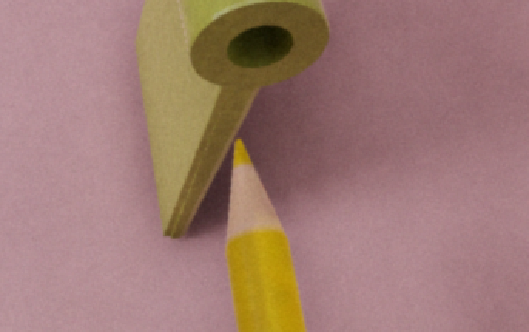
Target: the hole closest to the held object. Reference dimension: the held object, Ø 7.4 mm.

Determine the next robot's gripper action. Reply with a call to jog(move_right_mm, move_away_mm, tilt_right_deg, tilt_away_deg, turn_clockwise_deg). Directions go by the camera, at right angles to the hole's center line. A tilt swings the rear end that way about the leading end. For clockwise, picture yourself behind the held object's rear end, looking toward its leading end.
jog(5.2, -5.9, 2, -4, 0)
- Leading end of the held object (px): [238, 140]
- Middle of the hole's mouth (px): [260, 47]
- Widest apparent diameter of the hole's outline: 68 px
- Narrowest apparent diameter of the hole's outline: 40 px
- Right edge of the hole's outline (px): [294, 39]
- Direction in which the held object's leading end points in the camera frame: [-0.18, -0.82, 0.54]
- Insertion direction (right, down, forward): [-0.20, -0.78, 0.60]
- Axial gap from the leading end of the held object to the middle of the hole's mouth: 9 mm
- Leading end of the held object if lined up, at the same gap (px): [274, 105]
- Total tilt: 4.4 deg
